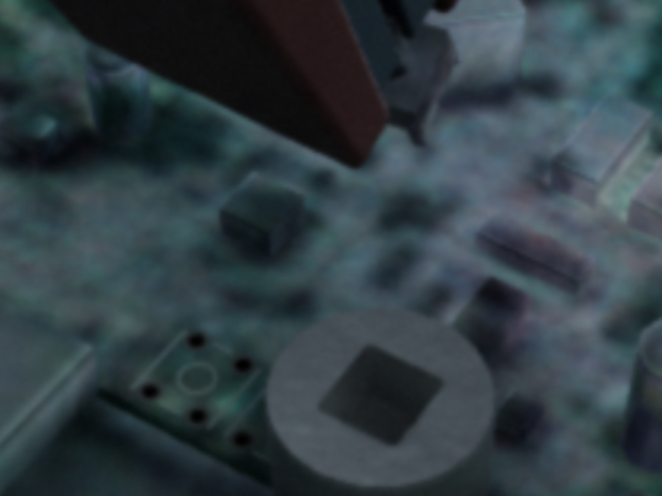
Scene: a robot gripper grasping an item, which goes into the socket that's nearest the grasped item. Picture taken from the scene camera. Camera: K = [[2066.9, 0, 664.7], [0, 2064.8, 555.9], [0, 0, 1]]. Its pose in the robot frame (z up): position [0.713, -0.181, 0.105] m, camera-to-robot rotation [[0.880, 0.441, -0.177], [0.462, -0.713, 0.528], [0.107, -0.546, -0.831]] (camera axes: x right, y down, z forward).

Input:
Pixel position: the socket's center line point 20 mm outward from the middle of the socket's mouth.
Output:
(378, 211)
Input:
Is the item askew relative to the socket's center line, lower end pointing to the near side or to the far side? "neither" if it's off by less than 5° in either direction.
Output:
far side
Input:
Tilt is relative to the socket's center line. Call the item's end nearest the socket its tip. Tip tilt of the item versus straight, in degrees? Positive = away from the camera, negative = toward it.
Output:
+20°
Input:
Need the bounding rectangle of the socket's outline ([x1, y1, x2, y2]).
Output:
[314, 342, 446, 448]
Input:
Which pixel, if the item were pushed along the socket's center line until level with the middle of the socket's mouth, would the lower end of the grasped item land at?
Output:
(404, 330)
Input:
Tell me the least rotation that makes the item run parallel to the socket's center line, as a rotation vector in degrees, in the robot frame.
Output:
[-24, 0, 0]
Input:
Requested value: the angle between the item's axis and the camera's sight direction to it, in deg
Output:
28
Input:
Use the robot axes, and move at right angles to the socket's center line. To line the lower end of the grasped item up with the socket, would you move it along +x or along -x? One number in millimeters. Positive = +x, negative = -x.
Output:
+1.8
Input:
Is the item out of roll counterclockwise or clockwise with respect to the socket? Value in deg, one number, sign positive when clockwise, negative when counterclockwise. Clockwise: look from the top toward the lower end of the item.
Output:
-8
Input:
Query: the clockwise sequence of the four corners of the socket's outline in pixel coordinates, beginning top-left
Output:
(368, 342), (446, 381), (394, 448), (314, 408)
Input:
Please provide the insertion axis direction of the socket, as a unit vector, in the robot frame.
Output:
[0.00, 0.00, -1.00]
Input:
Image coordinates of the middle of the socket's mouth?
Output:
(381, 394)
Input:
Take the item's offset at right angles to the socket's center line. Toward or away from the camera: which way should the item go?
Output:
Toward the camera
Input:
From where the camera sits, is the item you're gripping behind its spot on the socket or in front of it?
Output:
Behind
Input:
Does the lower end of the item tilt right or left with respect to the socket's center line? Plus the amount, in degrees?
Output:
12° right
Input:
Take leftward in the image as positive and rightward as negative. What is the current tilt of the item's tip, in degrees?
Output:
-12°
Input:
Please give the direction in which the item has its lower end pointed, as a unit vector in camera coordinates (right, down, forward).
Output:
[0.09, 0.22, 0.97]
